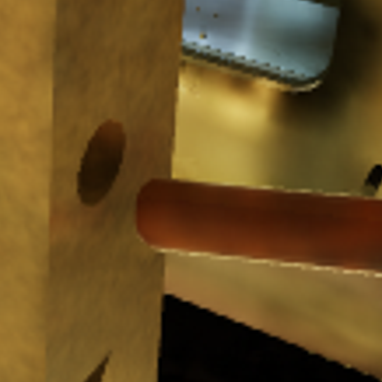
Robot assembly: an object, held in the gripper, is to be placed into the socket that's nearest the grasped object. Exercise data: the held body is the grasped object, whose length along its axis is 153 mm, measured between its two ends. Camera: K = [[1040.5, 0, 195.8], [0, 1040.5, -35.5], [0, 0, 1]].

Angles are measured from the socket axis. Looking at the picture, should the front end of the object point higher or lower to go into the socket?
higher
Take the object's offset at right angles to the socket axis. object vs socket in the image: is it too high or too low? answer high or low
low
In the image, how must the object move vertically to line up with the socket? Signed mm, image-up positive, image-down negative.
+4.1 mm
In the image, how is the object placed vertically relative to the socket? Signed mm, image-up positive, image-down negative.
-4.1 mm
